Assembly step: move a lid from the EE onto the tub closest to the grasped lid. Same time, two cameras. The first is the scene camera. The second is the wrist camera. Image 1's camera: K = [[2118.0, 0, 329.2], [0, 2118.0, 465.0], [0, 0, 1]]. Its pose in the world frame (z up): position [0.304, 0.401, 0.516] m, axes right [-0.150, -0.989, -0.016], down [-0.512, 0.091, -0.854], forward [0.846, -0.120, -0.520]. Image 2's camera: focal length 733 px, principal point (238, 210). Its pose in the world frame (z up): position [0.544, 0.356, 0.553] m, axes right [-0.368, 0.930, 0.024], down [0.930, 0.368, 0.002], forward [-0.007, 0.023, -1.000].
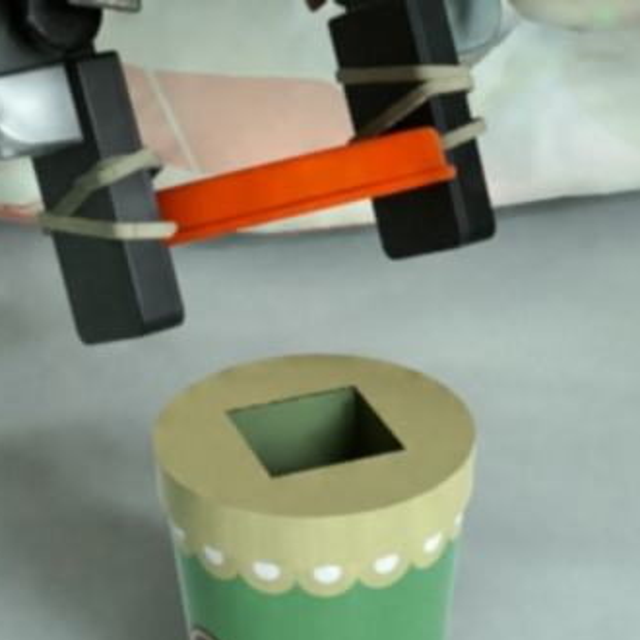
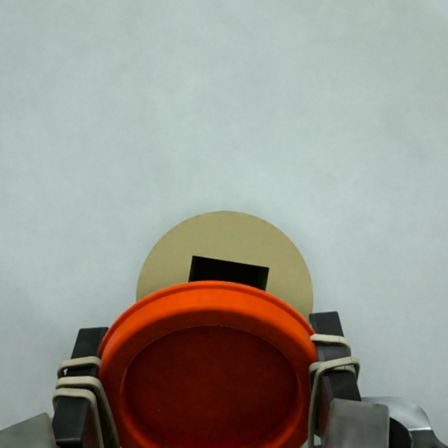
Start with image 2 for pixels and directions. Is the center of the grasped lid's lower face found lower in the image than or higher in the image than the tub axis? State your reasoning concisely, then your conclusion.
Leading end at (211, 378), tub at (224, 299)
Gap along the axis ≈ 27.0 mm
Pushed straight on, it lands at (212, 354)
Its miss has a component of 54.9 px down in the image
Scale that way ≈ 3.82 px/mm
Offset = 54.9 / 3.82 = 14.4 mm
Answer: Lower
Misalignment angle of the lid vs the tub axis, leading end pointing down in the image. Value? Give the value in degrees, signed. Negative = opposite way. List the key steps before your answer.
Leading end at (211, 378)
10 mm back along its center line: (210, 409)
If it were straight, that would be at (211, 389)
The difference has a component of 21.2 px down in the image
At about 4.72 px/mm, that's 21.2 / 4.72 = 4.5 mm
Its rear end leans asin(4.5 / 10) = 27° that way, so its leading end points up in the image
Answer: -27
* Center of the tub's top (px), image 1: (314, 430)
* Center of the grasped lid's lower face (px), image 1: (279, 218)
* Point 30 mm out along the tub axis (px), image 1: (309, 240)
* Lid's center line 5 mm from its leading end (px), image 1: (271, 184)
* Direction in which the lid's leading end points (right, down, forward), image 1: [0.23, 0.96, 0.13]
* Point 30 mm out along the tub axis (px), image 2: (225, 316)
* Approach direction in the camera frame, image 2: [-0.02, 0.00, 1.00]
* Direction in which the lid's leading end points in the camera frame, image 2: [-0.01, -0.45, 0.89]
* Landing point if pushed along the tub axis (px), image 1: (284, 383)
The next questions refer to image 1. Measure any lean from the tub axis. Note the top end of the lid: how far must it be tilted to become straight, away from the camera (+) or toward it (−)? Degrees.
-24°
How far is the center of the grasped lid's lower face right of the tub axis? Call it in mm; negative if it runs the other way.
-4.1
